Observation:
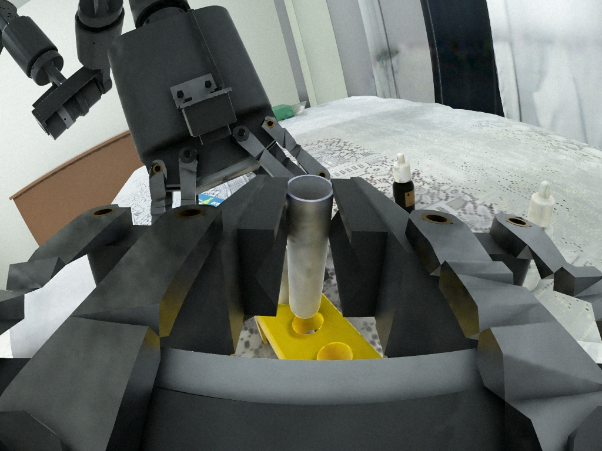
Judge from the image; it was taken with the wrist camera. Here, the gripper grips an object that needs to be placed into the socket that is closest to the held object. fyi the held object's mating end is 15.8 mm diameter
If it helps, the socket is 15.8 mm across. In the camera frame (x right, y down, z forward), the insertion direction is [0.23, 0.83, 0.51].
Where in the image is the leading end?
(304, 309)
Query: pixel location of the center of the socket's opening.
(307, 321)
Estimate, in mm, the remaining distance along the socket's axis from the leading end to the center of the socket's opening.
5.1 mm
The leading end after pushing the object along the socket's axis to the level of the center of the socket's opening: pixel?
(306, 315)
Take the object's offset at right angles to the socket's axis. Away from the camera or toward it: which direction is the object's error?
Away from the camera.
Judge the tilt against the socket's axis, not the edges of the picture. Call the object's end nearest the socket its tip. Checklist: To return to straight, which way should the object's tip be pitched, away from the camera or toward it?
The tip should be pitched 13° toward the camera.
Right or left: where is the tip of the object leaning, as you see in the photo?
left
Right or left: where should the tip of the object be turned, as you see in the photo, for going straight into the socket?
right
